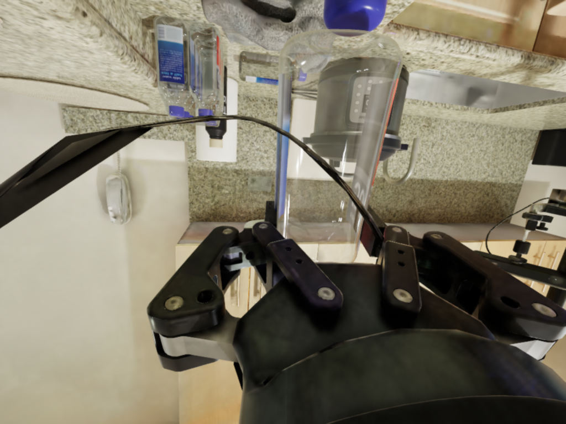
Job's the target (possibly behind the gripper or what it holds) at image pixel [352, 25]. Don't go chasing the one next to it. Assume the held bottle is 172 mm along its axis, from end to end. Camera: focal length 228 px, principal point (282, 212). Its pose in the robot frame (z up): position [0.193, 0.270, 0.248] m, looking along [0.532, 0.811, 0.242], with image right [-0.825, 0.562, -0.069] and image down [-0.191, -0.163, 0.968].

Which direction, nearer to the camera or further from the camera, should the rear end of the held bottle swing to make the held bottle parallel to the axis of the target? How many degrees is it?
13° nearer
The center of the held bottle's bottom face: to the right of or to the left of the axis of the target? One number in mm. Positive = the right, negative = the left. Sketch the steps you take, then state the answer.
Leading end at (339, 40), target at (352, 25)
Gap along the axis ≈ 6.4 mm
Pushed straight on, it lands at (340, 26)
Its miss has a component of 11.2 px to the left
Scale that way ≈ 1.97 px/mm
Offset = 11.2 / 1.97 = 5.7 mm
So: -5.7
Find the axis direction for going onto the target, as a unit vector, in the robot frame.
[0.00, 0.00, -1.00]
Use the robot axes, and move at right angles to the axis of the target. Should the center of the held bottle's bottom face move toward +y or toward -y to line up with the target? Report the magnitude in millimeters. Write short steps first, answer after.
Move to the right ≈ 5.7 mm, along [-0.92, 0.38, 0.00]
Move further from the camera ≈ -0.6 mm, along [0.38, 0.92, 0.00]
y: 5.7 × 0.38 + -0.6 × 0.92 = 1.6 mm
So: 1.6 mm +y
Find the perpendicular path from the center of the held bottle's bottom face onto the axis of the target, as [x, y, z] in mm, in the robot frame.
[-5.5, 1.6, 0.0]
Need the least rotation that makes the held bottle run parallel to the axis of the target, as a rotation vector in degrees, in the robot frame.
[11, -6, 0]
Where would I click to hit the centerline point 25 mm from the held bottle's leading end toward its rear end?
(332, 93)
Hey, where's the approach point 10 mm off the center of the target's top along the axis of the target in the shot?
(349, 47)
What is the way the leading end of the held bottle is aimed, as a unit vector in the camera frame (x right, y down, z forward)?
[0.05, -0.89, -0.45]
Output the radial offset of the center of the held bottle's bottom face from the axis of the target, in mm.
5.7
